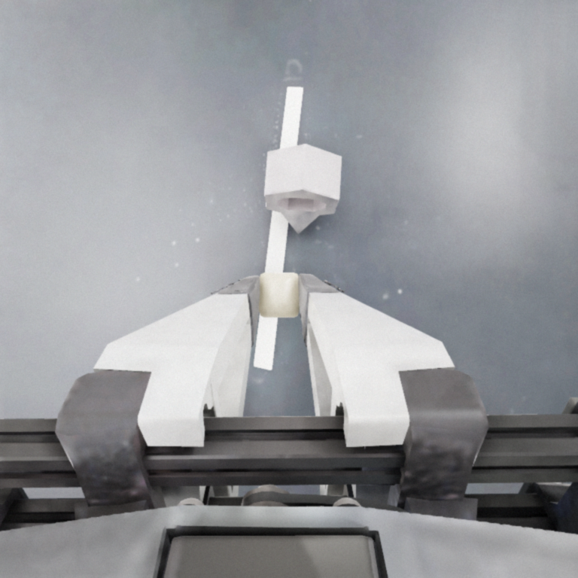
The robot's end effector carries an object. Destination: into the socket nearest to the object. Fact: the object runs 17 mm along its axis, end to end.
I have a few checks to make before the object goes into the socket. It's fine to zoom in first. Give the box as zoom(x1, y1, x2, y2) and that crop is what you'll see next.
zoom(190, 170, 390, 370)
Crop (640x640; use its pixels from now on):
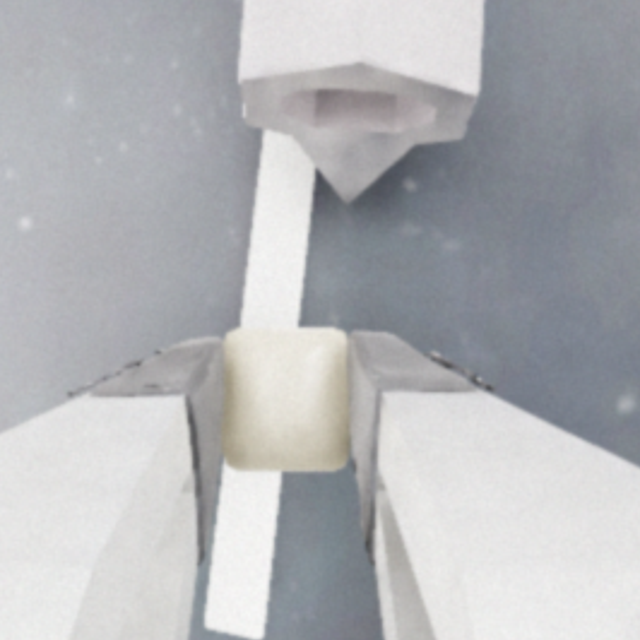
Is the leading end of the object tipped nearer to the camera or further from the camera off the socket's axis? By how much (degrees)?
3° further
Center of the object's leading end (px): [286, 331]
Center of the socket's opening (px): [356, 111]
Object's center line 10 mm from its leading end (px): [286, 411]
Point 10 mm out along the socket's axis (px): [350, 188]
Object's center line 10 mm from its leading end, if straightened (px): [280, 411]
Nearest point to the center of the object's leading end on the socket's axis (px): [341, 333]
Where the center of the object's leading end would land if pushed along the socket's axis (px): [302, 111]
